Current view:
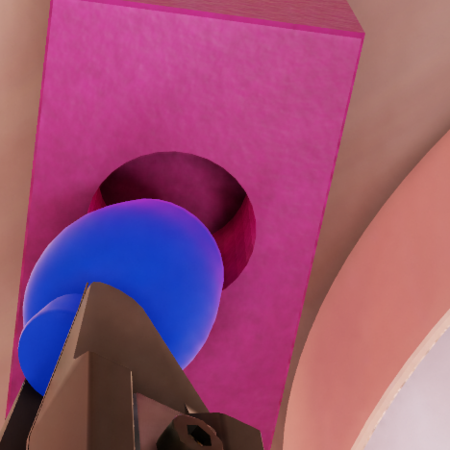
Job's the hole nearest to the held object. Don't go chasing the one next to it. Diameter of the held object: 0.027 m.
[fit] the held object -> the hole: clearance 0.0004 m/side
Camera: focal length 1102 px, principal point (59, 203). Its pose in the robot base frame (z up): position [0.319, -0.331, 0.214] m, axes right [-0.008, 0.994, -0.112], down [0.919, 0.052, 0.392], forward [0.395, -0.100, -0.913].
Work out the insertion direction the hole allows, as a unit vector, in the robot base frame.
[0.00, 0.00, -1.00]

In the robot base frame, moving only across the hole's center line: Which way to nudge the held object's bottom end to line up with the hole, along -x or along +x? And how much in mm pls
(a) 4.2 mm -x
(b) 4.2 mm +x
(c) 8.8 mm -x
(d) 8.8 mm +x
a

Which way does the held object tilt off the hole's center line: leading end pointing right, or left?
right

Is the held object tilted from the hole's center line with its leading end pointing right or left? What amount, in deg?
right, 15 degrees

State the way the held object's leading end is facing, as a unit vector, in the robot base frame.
[0.13, 0.26, -0.96]

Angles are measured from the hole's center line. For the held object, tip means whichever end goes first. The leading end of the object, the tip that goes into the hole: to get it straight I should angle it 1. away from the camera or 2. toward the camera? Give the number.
2

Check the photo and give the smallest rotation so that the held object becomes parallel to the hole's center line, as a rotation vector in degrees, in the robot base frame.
[-15, 8, 0]

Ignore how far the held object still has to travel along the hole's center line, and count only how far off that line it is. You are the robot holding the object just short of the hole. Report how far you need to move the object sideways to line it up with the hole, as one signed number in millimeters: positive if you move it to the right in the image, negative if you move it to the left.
+2.1 mm

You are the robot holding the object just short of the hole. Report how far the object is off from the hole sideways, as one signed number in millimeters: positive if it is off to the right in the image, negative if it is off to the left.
-2.1 mm

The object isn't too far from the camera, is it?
Yes, it is.

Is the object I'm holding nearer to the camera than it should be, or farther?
It's farther than it should be.

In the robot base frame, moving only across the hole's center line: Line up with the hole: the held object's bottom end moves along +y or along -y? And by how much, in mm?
+y, 2.2 mm

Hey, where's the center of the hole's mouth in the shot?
(170, 230)

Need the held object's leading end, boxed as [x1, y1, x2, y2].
[87, 196, 225, 334]

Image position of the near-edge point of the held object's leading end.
(161, 197)

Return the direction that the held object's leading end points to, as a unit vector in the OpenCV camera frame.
[0.37, -0.24, 0.90]

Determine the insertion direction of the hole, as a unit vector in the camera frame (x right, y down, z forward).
[0.11, -0.39, 0.91]

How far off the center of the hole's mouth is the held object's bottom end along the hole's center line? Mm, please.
5.0 mm

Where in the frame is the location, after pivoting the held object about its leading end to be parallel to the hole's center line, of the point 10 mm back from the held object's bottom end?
(152, 295)

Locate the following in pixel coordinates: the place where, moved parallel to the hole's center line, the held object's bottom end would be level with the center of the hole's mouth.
(155, 253)
